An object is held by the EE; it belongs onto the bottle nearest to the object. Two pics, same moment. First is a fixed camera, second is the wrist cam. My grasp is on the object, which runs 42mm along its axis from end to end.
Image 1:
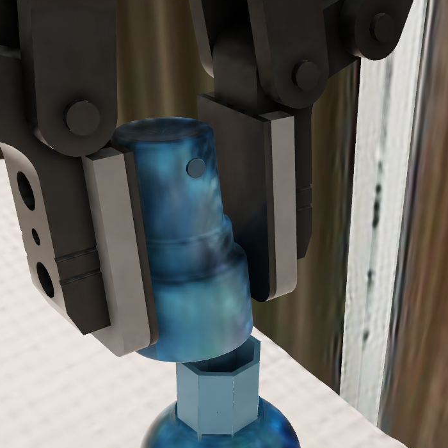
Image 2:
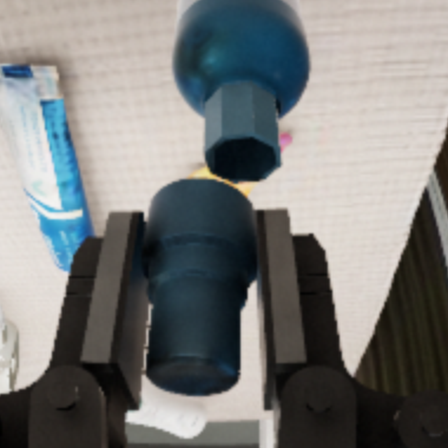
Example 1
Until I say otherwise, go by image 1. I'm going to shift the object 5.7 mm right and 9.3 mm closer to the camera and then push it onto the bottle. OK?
No. That move goes the wrong way. Swing the object's rear end 3° right and 7° closer to the camera, pivoting on its leading end. Shift the object 5.7 mm right and 9.3 mm farther from the camera. Then guide it straight on.
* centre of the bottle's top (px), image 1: (218, 349)
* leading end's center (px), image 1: (190, 332)
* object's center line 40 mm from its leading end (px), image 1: (169, 137)
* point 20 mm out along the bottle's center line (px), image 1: (217, 272)
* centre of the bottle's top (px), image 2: (243, 159)
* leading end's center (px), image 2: (202, 213)
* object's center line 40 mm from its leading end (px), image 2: (198, 372)
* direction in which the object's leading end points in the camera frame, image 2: [-0.02, -0.68, 0.74]
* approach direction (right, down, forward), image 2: [-0.01, -0.76, 0.64]
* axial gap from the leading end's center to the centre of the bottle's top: 11.7 mm
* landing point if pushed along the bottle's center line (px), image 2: (203, 173)
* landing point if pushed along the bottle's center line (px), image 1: (192, 377)
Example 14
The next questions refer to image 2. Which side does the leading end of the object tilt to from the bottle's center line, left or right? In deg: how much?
0°
